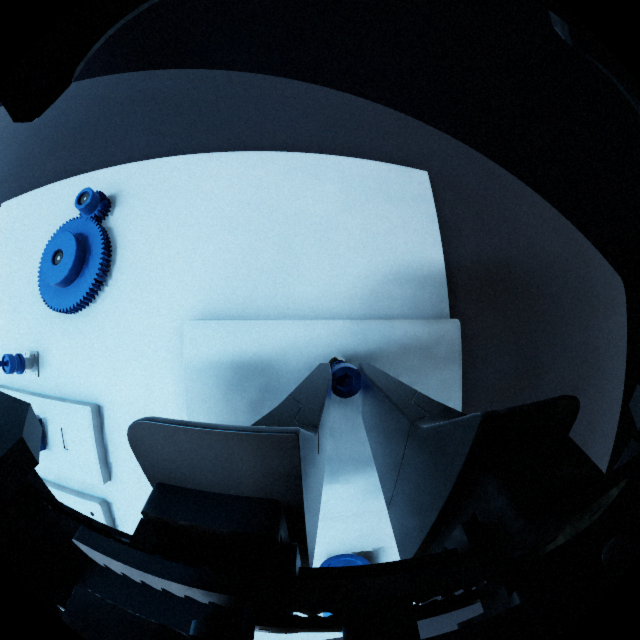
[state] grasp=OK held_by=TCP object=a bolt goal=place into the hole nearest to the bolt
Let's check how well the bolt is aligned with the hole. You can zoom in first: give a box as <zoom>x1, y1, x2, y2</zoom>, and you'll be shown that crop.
<zoom>300, 300, 400, 400</zoom>
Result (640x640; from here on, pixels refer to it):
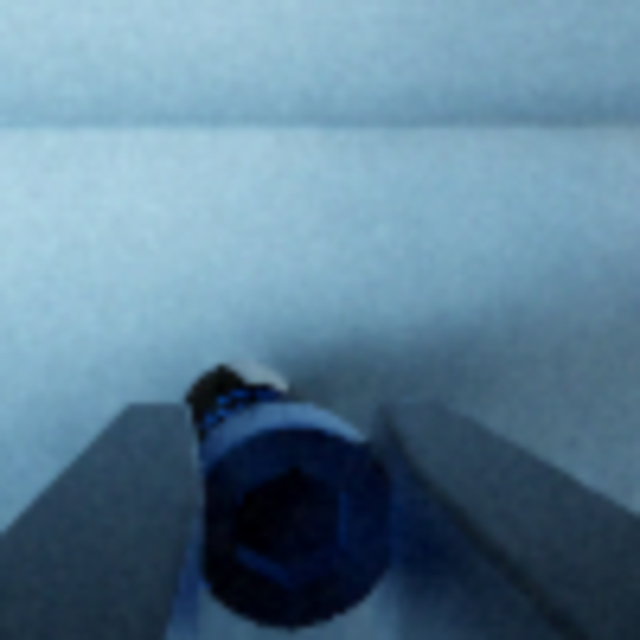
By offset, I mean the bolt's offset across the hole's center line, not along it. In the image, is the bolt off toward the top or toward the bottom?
Bottom
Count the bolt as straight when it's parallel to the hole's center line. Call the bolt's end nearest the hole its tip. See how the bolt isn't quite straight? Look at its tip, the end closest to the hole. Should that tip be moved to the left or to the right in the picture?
Left
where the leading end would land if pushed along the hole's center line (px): (242, 432)
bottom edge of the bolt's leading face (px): (255, 488)
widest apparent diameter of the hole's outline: 119 px
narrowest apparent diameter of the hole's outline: 115 px
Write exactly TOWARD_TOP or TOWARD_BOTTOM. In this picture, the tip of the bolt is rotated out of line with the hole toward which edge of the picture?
TOWARD_TOP
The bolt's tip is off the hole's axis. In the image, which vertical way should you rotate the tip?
Down
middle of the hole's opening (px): (240, 421)
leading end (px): (255, 435)
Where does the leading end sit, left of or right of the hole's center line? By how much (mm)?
right, 0.2 mm
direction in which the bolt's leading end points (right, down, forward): [-0.01, -0.02, 1.00]
